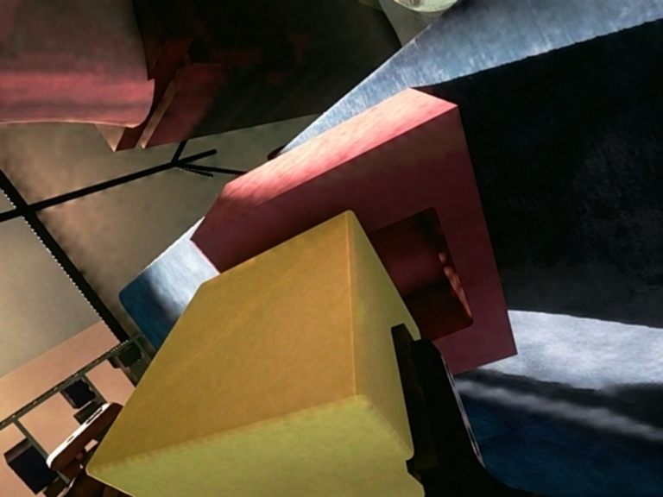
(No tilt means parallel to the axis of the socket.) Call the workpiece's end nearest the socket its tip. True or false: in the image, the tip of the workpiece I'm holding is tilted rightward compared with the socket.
True

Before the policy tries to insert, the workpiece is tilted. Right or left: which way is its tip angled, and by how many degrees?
Right, 3.1 degrees

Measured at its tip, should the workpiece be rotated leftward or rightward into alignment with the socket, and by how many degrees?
Leftward, 3.1°

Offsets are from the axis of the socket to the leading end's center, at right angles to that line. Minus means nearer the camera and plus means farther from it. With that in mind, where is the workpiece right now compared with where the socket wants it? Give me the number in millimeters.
-4.7 mm

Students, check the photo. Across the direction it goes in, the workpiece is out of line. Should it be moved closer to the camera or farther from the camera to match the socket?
Farther

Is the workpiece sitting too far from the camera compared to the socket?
No

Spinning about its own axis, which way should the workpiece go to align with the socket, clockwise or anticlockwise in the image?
It should go clockwise.

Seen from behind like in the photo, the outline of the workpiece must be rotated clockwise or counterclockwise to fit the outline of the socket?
clockwise

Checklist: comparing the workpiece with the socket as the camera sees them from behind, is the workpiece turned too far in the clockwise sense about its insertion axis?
No

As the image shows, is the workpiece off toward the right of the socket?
No
